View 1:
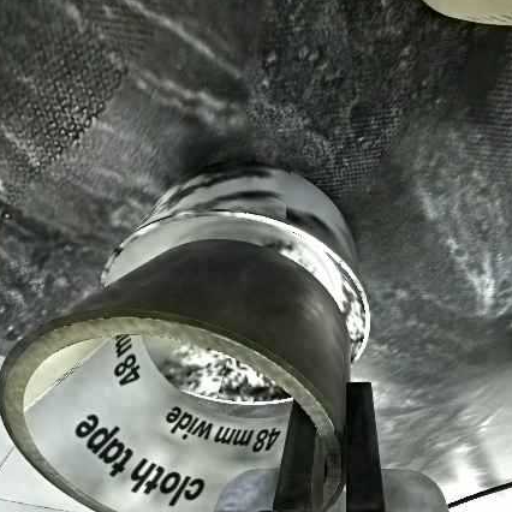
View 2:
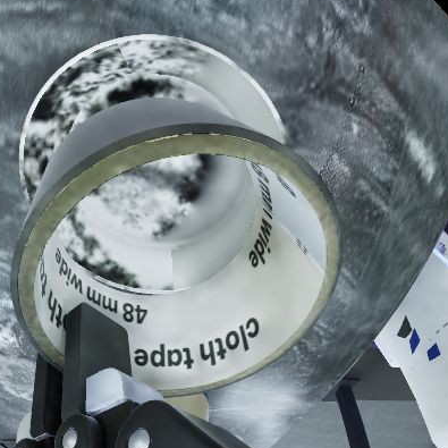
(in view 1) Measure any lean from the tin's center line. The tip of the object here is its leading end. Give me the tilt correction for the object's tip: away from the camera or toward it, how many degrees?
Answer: Toward the camera, 10.2°
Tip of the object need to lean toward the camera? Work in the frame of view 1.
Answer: Yes
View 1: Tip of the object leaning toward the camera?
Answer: No
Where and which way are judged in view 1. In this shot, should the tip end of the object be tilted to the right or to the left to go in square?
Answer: It should be tilted to the left.
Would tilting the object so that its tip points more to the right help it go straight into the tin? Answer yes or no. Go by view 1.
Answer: no
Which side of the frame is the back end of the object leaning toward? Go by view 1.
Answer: Left
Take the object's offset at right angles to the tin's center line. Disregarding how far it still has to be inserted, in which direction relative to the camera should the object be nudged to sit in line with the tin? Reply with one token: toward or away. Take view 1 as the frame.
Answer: away
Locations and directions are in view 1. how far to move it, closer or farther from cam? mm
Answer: farther, 11.6 mm
